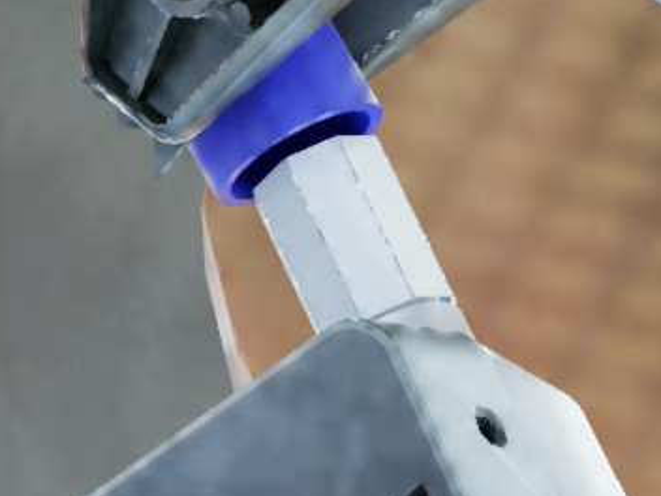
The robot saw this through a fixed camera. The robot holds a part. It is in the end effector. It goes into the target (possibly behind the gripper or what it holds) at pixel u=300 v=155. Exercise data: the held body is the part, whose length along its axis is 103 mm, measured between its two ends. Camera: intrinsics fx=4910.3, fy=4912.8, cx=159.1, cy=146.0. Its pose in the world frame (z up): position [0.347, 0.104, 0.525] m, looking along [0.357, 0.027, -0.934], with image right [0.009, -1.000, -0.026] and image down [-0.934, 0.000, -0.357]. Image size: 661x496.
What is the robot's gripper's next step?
Swing the part's tail end 3° right and 8° away from the camera, pivoting on its leading end. Move the part 1.5 mm toward the camera. Then push it straight in.
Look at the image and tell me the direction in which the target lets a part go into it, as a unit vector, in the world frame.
[0.88, 0.47, 0.04]
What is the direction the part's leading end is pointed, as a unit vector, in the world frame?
[0.91, 0.40, -0.08]
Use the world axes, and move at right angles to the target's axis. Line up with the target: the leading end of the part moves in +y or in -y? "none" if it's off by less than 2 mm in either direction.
none
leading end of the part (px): (317, 173)
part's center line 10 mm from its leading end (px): (359, 261)
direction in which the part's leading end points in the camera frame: [-0.39, -0.82, 0.42]
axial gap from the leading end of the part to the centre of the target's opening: 2.0 mm
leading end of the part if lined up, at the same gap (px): (310, 172)
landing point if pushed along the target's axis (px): (307, 156)
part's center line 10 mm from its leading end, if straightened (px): (367, 262)
